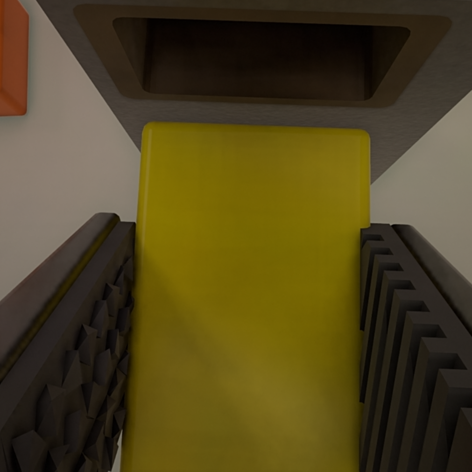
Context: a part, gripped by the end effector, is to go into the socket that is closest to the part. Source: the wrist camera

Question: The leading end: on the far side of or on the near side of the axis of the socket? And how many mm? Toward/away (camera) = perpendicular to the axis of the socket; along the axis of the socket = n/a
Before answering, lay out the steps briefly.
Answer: Leading end at (254, 143), socket at (258, 65)
Gap along the axis ≈ 6.7 mm
Pushed straight in, it lands at (256, 97)
Its miss has a component of 31.9 px to the far side
Scale that way ≈ 3.24 px/mm
Offset = 31.9 / 3.24 = 9.8 mm
Answer: 9.8 mm to the far side

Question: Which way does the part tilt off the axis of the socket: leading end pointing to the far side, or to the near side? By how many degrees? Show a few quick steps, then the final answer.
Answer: Leading end at (254, 143)
30 mm back along its center line: (247, 362)
If it were straight, that would be at (245, 362)
The difference has a component of 0.3 px to the near side
At about 0.85 px/mm, that's 0.3 / 0.85 = 0.4 mm
Its back end leans asin(0.4 / 30) = 1° that way, so its leading end points to the far side
Answer: 1 degree to the far side

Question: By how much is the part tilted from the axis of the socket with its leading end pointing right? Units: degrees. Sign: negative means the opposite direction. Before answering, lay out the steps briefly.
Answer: Leading end at (254, 143)
30 mm back along its center line: (247, 362)
If it were straight, that would be at (245, 362)
The difference has a component of 1.4 px right
At about 7.59 px/mm, that's 1.4 / 7.59 = 0.2 mm
Its back end leans asin(0.2 / 30) = 0° that way
Answer: 0

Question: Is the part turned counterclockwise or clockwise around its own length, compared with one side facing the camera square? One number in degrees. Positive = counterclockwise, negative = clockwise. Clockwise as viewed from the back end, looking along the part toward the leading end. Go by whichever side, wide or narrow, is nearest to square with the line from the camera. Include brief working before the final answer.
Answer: Across its leading end, its midline runs from (151, 139) to (357, 146)
Square to the camera, that would run from (152, 140) to (358, 146)
So it's rolled about 1° clockwise
Answer: -1

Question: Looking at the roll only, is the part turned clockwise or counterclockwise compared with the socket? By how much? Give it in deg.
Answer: 1 degree clockwise

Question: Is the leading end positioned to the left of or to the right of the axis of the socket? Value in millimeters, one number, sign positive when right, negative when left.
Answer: -0.1

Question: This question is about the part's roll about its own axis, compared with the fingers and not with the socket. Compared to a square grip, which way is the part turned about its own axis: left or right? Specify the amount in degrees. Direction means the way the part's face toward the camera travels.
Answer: 1 degree right
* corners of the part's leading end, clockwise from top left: (140, 117), (373, 125), (345, 163), (160, 156)
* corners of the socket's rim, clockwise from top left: (108, 16), (415, 26), (369, 101), (144, 93)
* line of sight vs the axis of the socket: 64 degrees
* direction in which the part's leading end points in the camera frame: [0.04, -0.99, 0.15]
